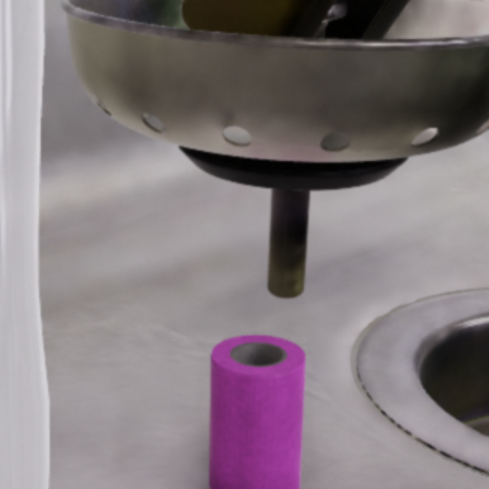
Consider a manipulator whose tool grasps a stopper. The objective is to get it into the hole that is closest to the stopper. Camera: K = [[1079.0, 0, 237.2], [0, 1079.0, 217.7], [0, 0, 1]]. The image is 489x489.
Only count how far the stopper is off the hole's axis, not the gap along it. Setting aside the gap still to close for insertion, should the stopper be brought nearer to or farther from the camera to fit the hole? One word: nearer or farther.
nearer

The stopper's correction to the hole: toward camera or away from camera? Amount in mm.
Toward camera, 4.6 mm.

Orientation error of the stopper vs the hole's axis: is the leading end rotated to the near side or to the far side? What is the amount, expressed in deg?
0 deg
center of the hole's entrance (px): [258, 354]
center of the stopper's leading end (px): [285, 293]
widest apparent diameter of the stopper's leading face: 38 px
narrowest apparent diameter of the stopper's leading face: 14 px
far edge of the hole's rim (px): [259, 343]
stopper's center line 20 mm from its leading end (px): [290, 187]
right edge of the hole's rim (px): [283, 355]
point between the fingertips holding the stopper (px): [264, 52]
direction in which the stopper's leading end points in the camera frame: [-0.03, 0.95, 0.32]
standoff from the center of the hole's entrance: 10.0 mm
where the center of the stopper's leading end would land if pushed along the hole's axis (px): [283, 344]
